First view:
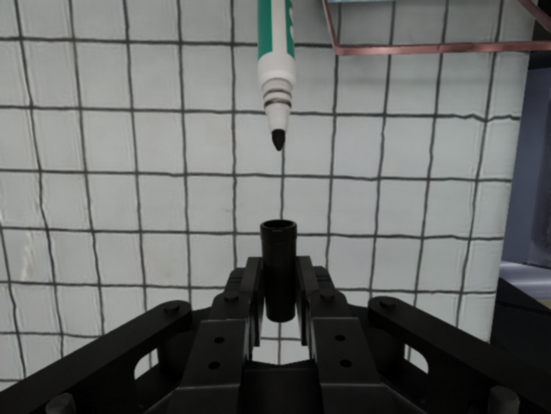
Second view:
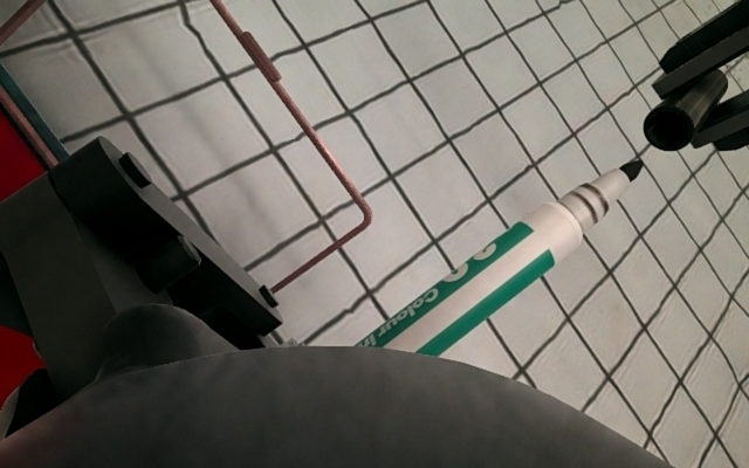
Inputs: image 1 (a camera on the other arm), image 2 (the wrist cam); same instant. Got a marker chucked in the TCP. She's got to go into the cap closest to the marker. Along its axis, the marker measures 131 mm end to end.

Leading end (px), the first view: (279, 150)
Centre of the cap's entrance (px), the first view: (278, 223)
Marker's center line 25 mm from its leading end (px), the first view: (277, 96)
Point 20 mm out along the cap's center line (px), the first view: (277, 177)
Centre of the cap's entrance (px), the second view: (667, 129)
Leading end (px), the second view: (642, 161)
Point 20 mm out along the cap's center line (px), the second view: (644, 154)
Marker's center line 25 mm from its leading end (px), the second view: (577, 211)
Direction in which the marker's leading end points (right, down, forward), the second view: [0.80, -0.59, 0.11]
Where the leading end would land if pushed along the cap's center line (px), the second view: (678, 120)
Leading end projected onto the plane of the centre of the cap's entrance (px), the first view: (280, 226)
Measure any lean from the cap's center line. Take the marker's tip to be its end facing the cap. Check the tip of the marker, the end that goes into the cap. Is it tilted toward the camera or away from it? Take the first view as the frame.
Toward the camera
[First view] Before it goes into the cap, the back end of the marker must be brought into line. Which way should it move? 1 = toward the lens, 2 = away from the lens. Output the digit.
1
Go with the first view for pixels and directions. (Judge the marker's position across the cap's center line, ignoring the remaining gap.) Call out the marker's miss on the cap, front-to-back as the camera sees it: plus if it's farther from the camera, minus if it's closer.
-5 mm
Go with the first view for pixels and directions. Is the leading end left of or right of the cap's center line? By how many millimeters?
1 mm right
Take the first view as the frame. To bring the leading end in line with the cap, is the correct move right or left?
Left
